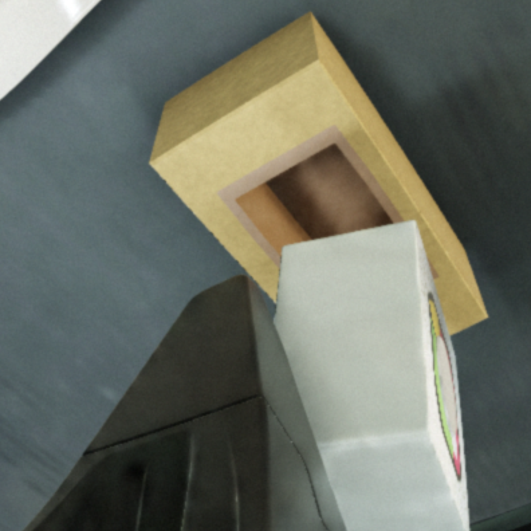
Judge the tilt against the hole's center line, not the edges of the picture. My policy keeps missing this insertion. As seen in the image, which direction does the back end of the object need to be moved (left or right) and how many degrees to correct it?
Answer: Right, 7 degrees
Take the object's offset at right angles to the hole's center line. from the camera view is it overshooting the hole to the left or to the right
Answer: to the right
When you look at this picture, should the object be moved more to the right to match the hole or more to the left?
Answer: left
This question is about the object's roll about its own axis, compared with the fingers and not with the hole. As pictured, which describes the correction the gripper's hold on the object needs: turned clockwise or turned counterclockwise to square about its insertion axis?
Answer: It needs to be turned counterclockwise.
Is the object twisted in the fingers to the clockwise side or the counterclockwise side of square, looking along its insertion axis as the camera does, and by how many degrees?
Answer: the clockwise side, 15 degrees
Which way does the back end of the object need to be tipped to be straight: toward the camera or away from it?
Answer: The back end needs to be tipped toward the camera.
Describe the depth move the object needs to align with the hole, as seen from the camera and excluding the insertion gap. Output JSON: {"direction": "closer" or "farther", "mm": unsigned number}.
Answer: {"direction": "farther", "mm": 10.1}
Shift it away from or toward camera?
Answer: Away
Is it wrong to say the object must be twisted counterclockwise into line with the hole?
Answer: No
